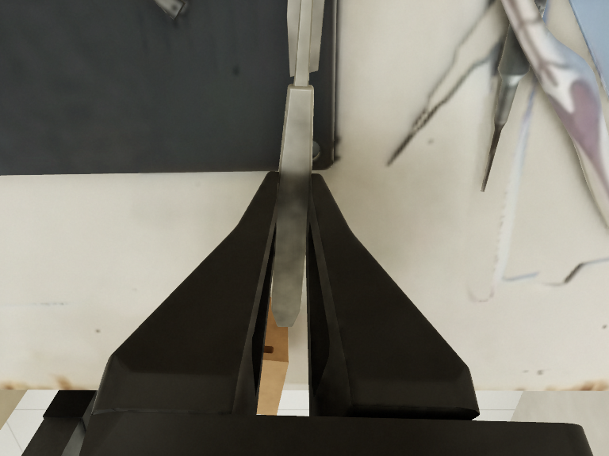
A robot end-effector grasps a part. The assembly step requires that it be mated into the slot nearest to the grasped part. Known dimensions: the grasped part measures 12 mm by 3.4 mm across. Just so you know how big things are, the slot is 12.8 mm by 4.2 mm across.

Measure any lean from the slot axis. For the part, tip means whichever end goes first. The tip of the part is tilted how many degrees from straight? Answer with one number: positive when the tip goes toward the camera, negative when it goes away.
-10°
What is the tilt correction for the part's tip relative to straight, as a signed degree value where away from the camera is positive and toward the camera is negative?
-10°
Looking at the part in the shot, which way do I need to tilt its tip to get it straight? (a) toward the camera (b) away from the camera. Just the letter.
a
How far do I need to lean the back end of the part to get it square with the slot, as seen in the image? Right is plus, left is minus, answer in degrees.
6°
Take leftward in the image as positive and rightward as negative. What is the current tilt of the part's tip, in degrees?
-6°
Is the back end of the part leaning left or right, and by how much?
Left, 6°
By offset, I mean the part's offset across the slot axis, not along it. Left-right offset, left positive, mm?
-8.9 mm
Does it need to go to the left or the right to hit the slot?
left
